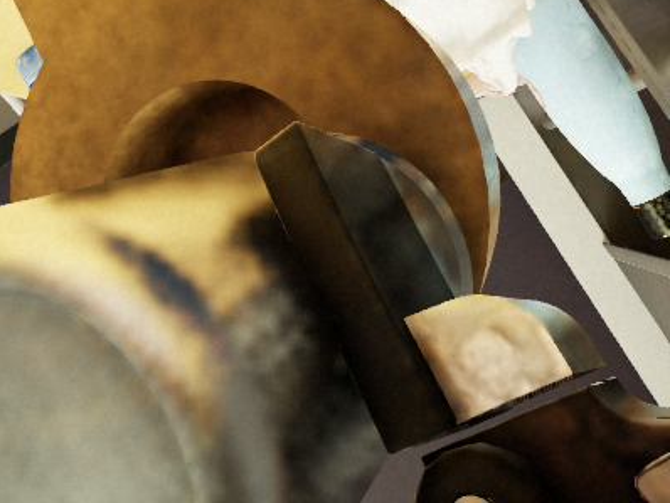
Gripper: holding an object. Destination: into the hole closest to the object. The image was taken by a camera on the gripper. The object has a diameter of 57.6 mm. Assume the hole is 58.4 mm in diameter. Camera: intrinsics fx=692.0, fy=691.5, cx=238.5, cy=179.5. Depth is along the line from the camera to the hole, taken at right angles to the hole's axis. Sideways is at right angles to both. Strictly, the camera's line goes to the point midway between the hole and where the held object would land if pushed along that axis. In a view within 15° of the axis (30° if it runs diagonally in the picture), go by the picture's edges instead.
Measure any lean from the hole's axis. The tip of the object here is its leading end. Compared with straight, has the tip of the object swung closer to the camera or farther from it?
closer

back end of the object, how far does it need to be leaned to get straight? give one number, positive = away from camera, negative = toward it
-4°

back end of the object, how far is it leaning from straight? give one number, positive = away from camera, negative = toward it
+4°

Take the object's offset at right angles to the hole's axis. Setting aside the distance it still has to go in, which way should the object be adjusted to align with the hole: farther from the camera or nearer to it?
Farther

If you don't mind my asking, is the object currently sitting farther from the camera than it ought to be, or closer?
closer

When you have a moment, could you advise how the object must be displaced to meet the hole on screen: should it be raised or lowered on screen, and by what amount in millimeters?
Raised, 21.4 mm

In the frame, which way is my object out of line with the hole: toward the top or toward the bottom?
bottom

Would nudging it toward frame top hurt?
No
